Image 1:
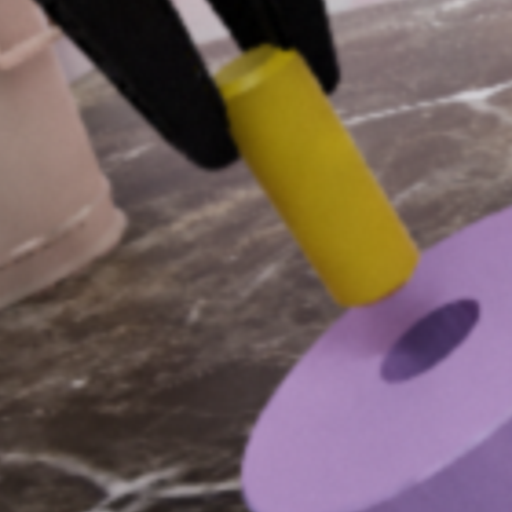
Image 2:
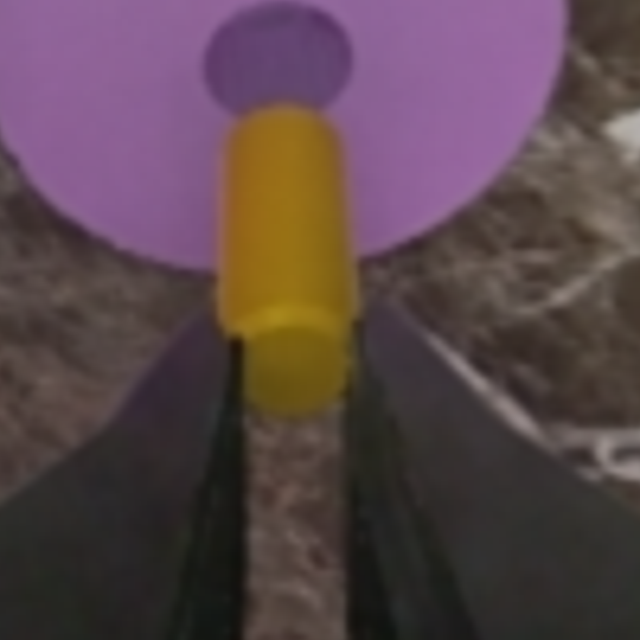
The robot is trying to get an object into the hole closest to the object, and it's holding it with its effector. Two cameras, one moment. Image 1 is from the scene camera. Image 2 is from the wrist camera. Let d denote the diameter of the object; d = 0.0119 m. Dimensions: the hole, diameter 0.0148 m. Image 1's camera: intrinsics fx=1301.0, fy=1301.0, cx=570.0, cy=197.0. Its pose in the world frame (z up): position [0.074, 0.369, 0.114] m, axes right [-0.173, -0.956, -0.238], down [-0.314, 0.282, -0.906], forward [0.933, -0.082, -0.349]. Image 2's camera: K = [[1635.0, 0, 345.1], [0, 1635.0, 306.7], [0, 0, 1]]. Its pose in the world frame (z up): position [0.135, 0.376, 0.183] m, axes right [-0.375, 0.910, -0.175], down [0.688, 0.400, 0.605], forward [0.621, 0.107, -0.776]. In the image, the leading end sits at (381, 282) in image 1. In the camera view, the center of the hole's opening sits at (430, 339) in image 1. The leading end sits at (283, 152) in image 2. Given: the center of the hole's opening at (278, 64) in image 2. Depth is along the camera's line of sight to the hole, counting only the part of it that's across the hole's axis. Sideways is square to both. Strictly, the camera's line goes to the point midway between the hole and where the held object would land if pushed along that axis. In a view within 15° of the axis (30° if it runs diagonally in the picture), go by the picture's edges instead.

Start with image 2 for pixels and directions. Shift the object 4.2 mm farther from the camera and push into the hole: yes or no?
No. That move goes the wrong way. Tilt the object's rear end 4° right and 7° farther from the camera, pivoting on its leading end. Shift the object 4.2 mm closer to the camera. Then guide it straight in.
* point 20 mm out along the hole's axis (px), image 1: (332, 215)
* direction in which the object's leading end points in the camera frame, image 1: [0.42, 0.80, 0.42]
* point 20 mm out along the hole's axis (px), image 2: (300, 199)
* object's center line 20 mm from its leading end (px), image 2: (288, 280)
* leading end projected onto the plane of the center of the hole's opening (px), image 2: (274, 99)
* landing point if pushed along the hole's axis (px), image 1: (420, 331)
